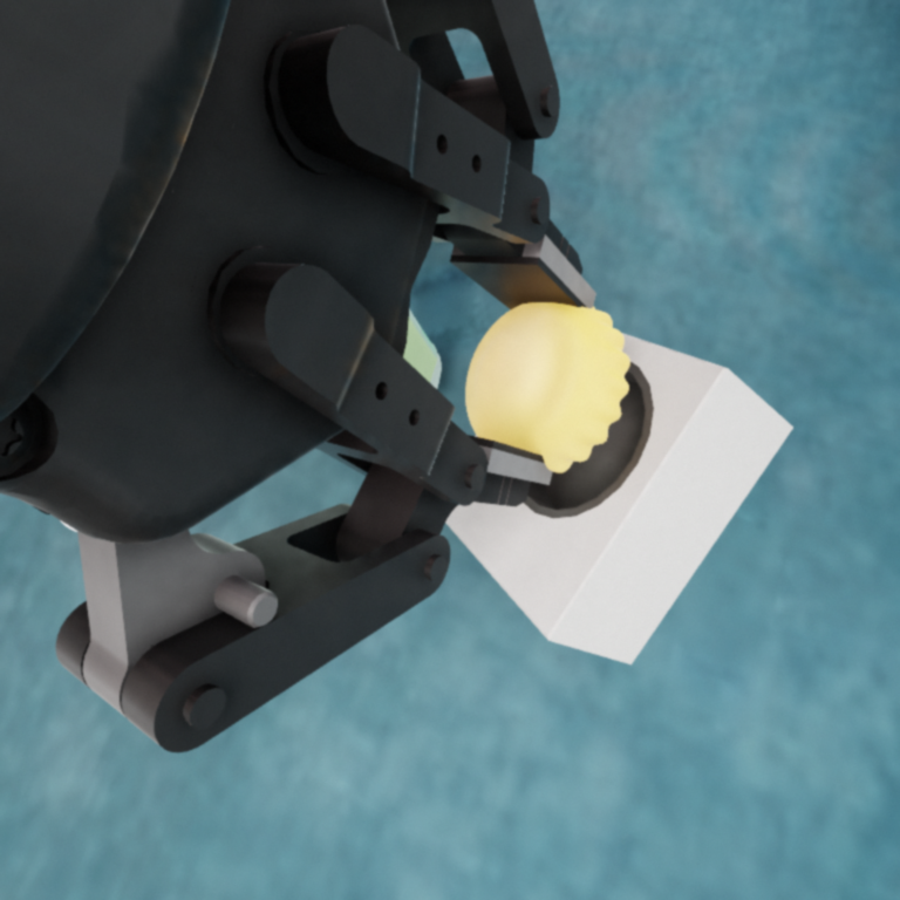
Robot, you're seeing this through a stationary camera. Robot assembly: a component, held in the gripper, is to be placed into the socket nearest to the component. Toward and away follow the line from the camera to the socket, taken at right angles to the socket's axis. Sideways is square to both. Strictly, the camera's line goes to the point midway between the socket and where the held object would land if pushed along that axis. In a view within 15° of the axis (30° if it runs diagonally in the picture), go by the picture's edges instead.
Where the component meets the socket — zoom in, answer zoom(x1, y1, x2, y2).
zoom(390, 210, 790, 610)
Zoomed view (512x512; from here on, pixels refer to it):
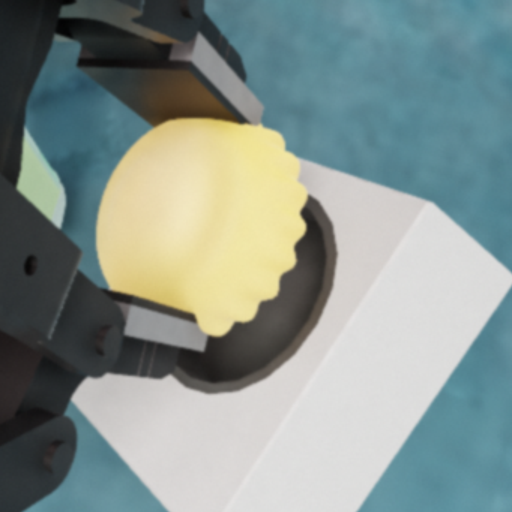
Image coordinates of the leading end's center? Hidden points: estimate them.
(217, 233)
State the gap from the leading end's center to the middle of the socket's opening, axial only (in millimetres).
20.4
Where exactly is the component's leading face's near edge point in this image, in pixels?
(294, 276)
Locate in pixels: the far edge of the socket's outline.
(182, 250)
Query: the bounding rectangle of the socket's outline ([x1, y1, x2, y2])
[161, 194, 326, 381]
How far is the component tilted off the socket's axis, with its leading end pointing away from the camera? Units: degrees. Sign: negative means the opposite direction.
8.1
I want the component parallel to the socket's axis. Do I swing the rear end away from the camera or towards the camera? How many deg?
8.1° away
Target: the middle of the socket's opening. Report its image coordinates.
(236, 285)
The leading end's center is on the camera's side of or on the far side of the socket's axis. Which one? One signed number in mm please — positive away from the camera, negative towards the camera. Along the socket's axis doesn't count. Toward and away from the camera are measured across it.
-8.3
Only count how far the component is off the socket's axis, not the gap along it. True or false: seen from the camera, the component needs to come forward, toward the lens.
False
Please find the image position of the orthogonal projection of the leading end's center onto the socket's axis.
(177, 250)
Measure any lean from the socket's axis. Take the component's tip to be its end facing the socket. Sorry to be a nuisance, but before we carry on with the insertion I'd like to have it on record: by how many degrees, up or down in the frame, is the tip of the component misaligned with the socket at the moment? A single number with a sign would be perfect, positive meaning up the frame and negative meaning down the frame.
+7.3°
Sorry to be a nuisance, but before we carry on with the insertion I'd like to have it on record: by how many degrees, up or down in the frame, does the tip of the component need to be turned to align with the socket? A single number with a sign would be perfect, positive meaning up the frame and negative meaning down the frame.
-7.3°
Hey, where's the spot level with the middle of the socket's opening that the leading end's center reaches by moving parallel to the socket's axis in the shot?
(276, 271)
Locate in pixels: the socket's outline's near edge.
(302, 329)
